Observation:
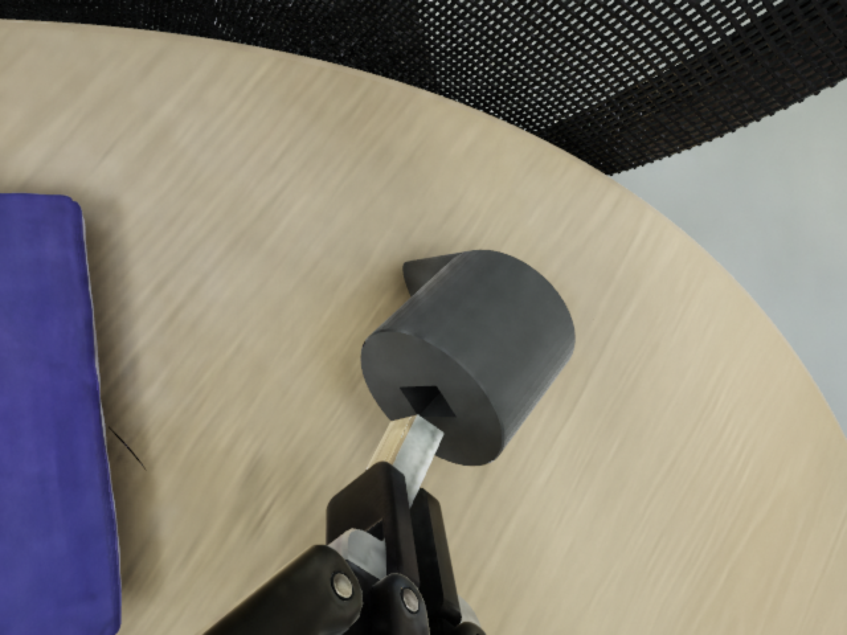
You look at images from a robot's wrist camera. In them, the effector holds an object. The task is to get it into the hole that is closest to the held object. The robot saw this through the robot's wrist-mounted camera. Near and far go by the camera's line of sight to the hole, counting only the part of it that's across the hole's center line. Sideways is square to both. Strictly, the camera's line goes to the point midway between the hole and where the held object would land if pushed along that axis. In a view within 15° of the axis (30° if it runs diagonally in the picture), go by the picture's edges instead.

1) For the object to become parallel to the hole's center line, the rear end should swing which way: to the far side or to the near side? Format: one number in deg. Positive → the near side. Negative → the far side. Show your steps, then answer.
If it were straight, the object would be seen about 62° from end-on
It's seen about 68° from end-on
Its rear end leans 68 - 62 = 6° to the far side, so its leading end points to the near side
So: 6

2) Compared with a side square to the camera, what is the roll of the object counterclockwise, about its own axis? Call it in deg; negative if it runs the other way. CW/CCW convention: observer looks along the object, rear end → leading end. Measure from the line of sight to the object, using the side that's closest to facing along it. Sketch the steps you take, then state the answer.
Across its leading end, its midline runs from (404, 416) to (429, 435)
Square to the camera, that would run from (401, 418) to (432, 433)
So it's rolled about 24° clockwise
So: -24

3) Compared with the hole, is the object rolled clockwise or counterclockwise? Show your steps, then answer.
Across its leading end, its midline runs from (404, 416) to (429, 435)
Matched to the hole, that would run from (406, 416) to (427, 435)
So it's rolled about 12° counterclockwise
So: counterclockwise

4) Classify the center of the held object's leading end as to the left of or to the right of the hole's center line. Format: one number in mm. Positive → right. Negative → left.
2.5

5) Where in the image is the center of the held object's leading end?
(417, 426)

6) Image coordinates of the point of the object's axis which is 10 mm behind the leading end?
(402, 456)

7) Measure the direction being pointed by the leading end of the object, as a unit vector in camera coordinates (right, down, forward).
[0.40, -0.76, 0.51]

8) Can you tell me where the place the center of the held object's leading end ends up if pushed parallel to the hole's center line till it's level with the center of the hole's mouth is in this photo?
(433, 407)

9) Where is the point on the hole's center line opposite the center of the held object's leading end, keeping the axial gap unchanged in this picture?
(410, 420)

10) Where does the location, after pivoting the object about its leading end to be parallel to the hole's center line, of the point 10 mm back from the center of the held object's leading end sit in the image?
(395, 450)
